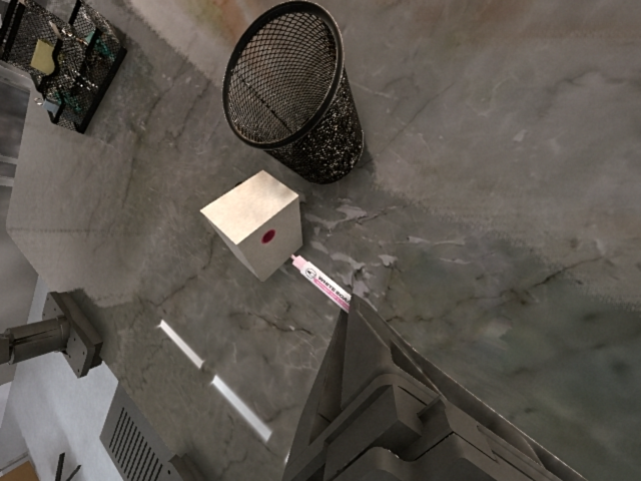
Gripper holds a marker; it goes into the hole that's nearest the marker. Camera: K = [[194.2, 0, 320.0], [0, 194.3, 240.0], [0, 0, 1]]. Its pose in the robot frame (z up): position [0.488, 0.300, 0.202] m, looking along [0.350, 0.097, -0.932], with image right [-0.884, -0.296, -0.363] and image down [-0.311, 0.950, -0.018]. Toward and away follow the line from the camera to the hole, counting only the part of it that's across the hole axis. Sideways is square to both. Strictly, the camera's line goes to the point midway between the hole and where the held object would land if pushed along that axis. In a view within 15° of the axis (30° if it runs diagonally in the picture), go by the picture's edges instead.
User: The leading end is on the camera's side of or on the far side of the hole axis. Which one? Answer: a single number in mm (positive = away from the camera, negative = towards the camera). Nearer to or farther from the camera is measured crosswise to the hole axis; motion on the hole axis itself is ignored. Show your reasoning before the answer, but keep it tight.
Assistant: Leading end at (290, 255), hole at (268, 236)
Gap along the axis ≈ 25.2 mm
Pushed straight in, it lands at (268, 235)
Its miss has a component of 1.1 px towards the camera
Scale that way ≈ 0.65 px/mm
Offset = 1.1 / 0.65 = 1.7 mm
Answer: -1.7
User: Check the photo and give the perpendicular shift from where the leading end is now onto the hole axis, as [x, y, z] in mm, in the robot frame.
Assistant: [0.2, 0.7, -1.5]
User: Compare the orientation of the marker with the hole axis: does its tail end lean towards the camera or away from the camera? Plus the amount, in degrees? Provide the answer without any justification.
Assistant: Away, 1°
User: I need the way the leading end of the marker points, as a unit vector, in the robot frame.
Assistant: [0.95, -0.30, 0.02]
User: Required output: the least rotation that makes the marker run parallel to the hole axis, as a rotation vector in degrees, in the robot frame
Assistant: [0, 1, 0]
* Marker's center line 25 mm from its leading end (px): (315, 276)
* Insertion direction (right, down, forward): [-0.76, -0.58, 0.31]
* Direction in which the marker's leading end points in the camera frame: [-0.76, -0.58, 0.29]
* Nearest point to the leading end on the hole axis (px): (291, 255)
